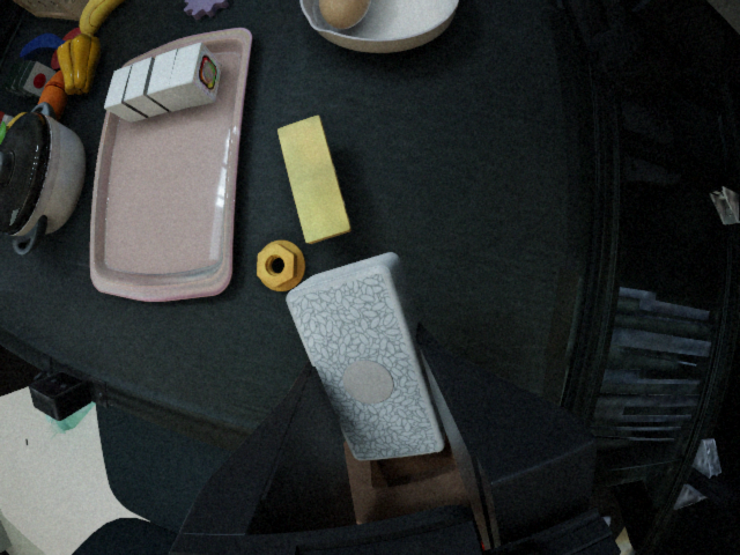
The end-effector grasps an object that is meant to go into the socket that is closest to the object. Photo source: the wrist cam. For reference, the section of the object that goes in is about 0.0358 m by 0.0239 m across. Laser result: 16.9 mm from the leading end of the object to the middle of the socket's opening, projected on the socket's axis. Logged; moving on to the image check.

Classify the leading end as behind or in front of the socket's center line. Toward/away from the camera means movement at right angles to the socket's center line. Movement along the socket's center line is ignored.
in front
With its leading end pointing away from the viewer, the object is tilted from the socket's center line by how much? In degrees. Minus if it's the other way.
-13.9
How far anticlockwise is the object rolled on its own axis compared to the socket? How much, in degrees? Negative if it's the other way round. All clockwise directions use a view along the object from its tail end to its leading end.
-11.7
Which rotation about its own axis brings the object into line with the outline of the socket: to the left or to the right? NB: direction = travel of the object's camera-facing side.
right
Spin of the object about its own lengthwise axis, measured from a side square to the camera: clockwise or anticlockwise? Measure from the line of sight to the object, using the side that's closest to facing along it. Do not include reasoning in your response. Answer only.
clockwise
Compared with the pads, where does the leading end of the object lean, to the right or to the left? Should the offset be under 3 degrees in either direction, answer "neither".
neither
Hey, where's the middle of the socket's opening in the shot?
[411, 458]
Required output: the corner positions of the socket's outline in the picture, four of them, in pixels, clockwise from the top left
[369, 446], [446, 427], [458, 470], [372, 490]
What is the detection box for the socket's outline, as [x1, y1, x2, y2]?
[369, 427, 458, 490]
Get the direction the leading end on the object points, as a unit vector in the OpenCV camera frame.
[0.32, 0.93, 0.18]
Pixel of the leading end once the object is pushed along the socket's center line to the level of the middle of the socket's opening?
[412, 461]
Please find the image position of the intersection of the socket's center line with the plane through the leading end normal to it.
[402, 437]
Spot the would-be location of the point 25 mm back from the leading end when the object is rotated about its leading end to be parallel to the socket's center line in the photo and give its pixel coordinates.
[387, 399]
